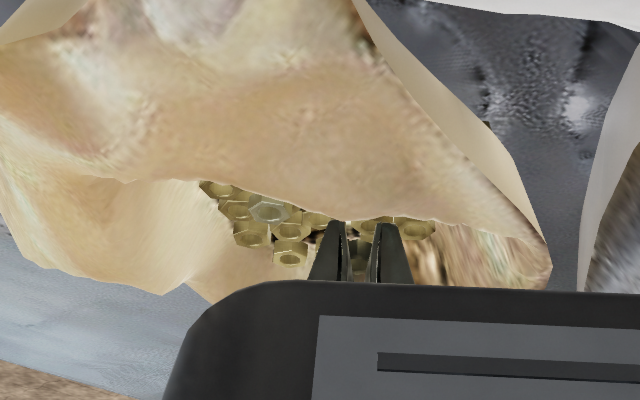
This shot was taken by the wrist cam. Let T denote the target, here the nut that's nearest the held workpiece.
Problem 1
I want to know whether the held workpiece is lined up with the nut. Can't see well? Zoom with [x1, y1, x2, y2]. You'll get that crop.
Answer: [230, 110, 430, 310]
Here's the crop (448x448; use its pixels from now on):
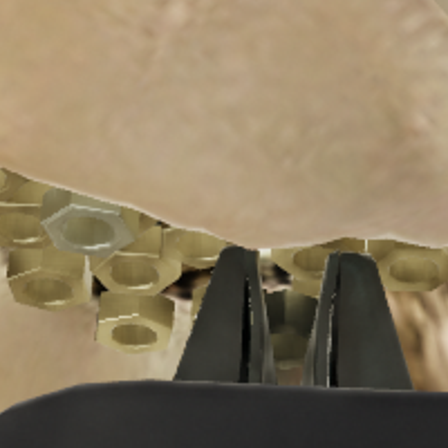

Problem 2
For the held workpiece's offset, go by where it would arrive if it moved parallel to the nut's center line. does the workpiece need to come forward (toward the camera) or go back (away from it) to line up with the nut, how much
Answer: back, 3.1 mm

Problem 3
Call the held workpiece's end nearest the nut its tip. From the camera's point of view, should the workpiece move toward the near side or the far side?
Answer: Toward the far side.

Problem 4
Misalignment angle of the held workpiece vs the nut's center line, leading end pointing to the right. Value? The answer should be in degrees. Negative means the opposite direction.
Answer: 0

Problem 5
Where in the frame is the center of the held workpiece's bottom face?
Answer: (285, 311)

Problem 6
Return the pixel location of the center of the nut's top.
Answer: (201, 247)

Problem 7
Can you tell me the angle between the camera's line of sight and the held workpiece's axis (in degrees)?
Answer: 60 deg

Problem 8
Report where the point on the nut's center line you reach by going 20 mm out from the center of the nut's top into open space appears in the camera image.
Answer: (190, 434)

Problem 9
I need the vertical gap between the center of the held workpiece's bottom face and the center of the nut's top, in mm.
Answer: 8.6 mm

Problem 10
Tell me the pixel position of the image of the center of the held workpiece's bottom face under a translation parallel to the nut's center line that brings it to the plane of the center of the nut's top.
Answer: (287, 233)
